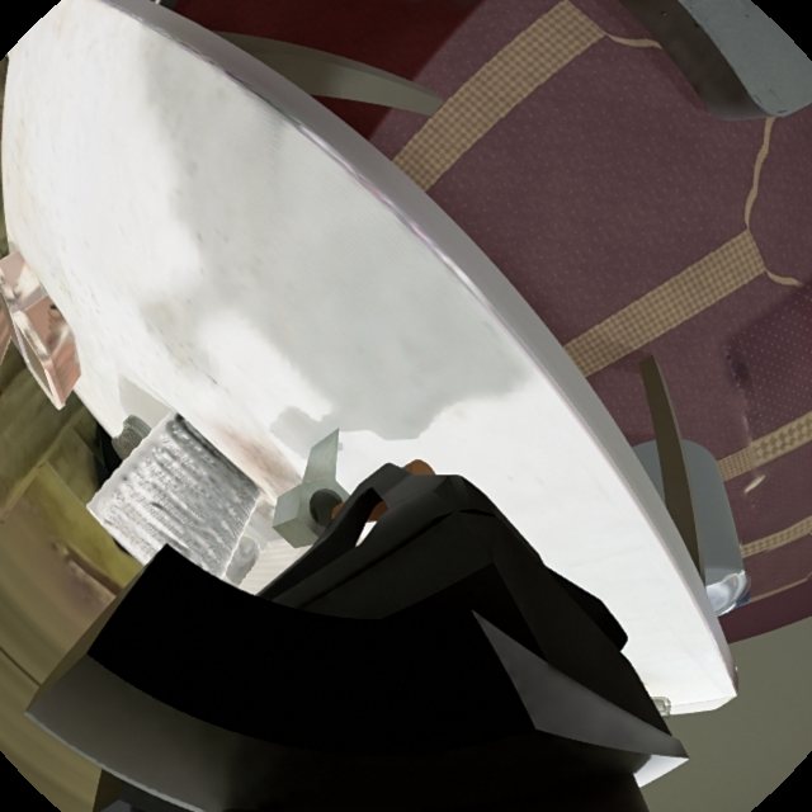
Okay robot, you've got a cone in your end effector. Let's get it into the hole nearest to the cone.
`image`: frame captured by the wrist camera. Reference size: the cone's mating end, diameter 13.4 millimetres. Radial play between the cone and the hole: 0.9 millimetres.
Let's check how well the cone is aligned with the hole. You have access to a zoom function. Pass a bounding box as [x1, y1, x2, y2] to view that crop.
[290, 420, 430, 560]
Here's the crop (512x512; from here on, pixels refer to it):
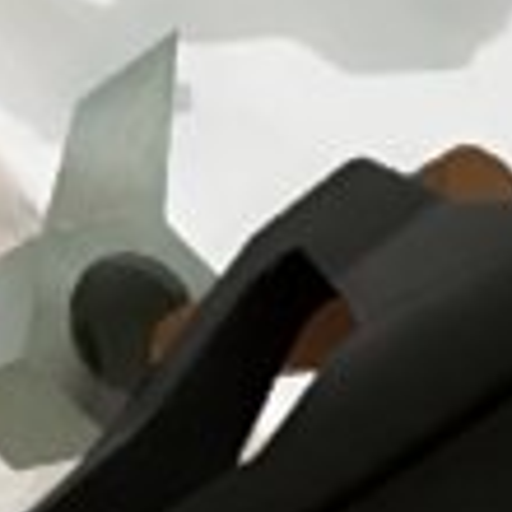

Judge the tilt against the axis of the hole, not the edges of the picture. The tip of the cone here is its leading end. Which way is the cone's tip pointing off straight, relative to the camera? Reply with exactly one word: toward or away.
toward

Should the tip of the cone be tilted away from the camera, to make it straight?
Yes
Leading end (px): (173, 356)
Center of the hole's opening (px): (135, 323)
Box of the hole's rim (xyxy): [67, 251, 200, 396]
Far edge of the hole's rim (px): (194, 302)
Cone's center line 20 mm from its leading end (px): (323, 304)
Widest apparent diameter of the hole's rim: 148 px
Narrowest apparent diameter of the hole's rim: 126 px
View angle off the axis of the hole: 30 degrees
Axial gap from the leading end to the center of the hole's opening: 5 mm
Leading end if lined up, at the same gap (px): (158, 313)
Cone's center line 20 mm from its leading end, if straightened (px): (282, 318)
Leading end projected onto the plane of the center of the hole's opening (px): (149, 364)
